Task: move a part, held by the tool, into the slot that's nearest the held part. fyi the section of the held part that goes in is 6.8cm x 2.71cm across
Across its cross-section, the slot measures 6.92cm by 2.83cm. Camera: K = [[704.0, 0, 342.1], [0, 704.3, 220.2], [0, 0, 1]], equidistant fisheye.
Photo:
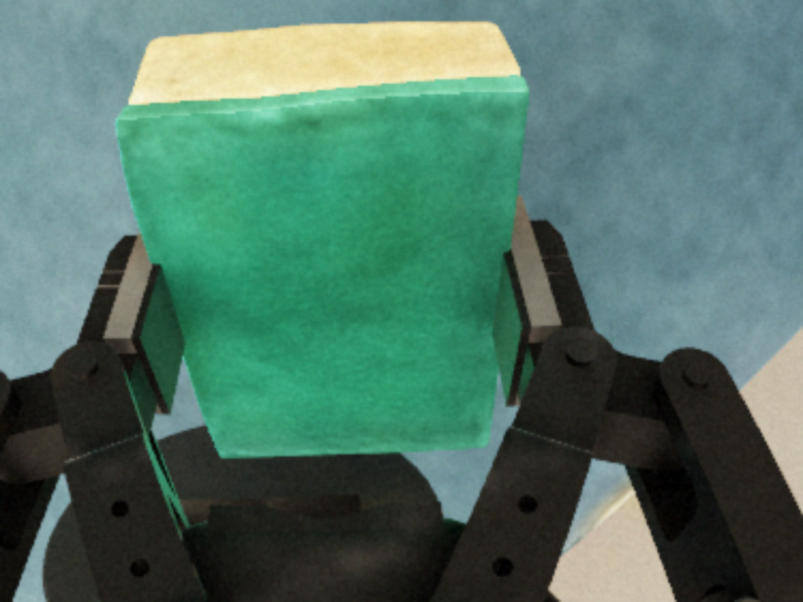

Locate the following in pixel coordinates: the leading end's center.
(351, 415)
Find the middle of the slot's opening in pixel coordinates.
(237, 531)
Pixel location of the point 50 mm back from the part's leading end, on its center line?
(336, 279)
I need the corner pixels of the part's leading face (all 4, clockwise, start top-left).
(228, 379), (474, 368), (487, 450), (217, 461)
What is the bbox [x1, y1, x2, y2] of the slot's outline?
[108, 493, 362, 565]
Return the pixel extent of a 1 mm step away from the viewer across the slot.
2.4
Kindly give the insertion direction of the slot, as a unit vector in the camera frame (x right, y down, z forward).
[0.09, 0.94, 0.33]
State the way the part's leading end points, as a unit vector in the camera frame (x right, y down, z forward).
[0.07, 0.76, 0.64]
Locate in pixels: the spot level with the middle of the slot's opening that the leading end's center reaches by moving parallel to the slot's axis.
(360, 506)
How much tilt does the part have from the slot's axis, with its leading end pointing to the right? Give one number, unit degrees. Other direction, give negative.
2.4
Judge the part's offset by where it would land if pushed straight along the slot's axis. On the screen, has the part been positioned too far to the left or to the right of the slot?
It has been positioned too far to the right.
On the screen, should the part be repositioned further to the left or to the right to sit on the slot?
It should be repositioned further to the left.
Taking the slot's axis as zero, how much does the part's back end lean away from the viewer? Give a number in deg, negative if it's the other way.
-20.3
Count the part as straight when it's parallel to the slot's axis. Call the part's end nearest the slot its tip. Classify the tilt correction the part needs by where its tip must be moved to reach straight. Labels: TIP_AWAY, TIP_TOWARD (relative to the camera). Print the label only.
TIP_TOWARD
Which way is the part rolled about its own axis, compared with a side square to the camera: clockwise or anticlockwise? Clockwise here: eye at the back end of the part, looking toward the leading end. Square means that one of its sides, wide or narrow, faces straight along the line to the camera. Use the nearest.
clockwise
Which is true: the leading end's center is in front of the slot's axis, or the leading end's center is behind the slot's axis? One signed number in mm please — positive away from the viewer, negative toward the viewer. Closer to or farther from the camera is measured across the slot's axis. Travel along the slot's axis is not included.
2.5
